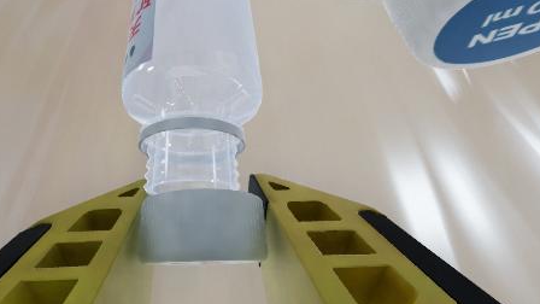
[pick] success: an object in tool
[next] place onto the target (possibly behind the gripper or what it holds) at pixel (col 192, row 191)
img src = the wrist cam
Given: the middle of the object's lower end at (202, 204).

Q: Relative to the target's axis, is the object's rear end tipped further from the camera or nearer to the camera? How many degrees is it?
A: Nearer, 3°
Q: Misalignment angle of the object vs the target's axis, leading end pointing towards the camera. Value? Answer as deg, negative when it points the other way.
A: -3
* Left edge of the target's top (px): (143, 192)
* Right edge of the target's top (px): (240, 190)
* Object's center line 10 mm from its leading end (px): (202, 243)
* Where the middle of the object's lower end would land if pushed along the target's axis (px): (202, 191)
